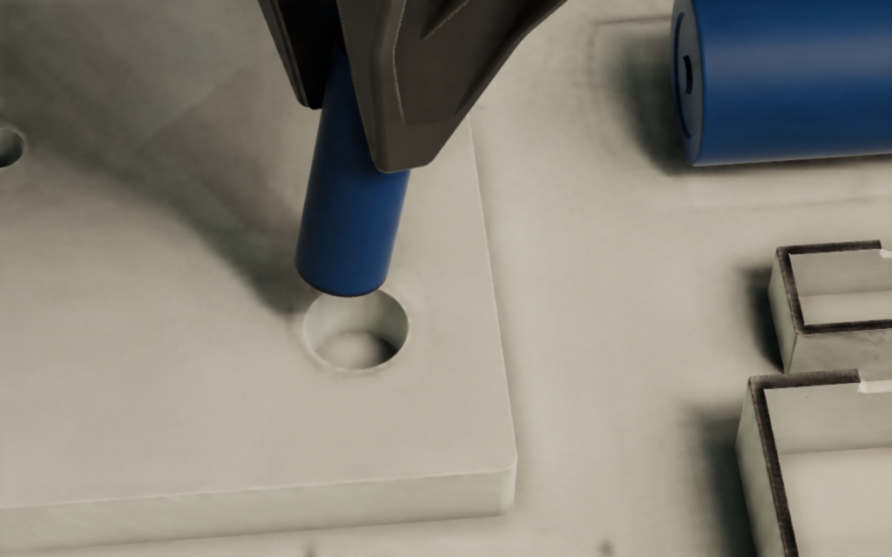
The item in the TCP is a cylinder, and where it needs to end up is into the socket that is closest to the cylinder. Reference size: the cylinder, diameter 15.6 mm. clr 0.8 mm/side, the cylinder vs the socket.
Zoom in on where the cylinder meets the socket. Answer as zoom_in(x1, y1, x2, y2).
zoom_in(150, 100, 480, 430)
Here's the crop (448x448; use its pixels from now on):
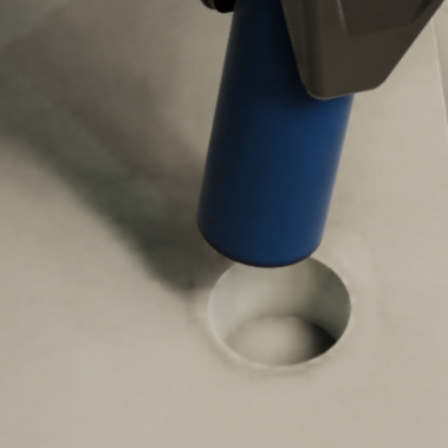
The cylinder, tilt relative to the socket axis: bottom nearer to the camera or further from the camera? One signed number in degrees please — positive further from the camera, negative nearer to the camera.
-7
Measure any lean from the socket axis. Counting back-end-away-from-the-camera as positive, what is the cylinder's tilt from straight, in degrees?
7 degrees
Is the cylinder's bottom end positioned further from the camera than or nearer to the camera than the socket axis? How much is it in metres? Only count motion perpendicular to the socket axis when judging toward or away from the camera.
0.003 m further
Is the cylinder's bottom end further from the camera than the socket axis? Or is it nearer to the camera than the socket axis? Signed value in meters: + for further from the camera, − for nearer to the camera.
+0.003
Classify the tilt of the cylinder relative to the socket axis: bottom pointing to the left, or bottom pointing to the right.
left
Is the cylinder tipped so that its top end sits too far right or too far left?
right
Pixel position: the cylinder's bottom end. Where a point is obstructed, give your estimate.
[259, 224]
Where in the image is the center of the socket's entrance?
[279, 307]
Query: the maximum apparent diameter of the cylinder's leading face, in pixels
129
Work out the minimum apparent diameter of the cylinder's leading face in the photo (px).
90
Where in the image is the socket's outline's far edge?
[279, 251]
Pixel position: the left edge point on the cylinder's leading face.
[195, 217]
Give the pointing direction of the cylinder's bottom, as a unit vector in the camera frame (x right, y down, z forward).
[-0.17, 0.70, 0.70]
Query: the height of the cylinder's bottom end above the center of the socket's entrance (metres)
0.014
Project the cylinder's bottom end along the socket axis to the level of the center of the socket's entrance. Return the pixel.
[260, 290]
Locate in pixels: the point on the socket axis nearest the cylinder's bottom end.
[279, 240]
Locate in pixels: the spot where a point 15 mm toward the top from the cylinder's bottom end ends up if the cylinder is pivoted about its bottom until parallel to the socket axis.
[258, 146]
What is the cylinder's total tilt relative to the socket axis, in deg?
11
